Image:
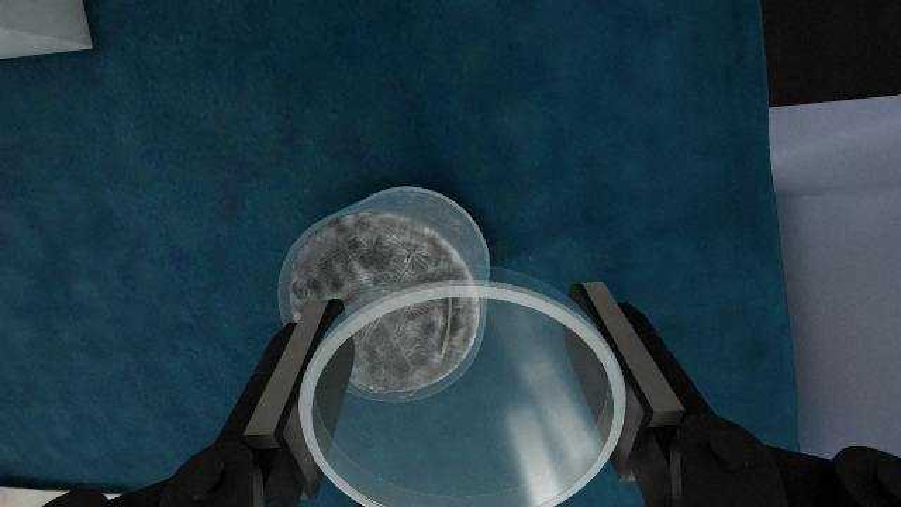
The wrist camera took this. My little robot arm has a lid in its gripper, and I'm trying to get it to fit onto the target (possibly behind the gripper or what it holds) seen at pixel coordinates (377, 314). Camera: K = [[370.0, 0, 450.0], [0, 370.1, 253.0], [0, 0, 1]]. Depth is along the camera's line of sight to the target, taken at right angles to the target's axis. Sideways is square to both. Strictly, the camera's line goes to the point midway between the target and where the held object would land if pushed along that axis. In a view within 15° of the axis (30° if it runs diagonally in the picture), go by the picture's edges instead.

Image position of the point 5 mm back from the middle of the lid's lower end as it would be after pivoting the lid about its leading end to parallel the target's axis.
(458, 416)
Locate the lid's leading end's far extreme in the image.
(414, 492)
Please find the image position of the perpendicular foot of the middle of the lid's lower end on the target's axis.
(339, 371)
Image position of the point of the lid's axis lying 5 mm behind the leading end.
(462, 418)
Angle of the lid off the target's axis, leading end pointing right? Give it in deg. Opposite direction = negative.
-9.0
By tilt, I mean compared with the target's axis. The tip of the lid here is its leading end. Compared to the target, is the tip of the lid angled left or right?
Left.
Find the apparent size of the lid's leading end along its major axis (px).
300 px
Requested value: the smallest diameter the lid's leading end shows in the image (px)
233 px
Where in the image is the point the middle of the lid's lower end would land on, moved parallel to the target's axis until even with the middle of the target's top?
(470, 334)
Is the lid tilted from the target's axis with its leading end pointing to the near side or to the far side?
Near side
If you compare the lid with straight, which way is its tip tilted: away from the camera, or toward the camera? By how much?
Toward the camera, 1.8 degrees
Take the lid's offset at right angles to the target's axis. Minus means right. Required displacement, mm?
25 mm
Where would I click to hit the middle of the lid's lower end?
(461, 398)
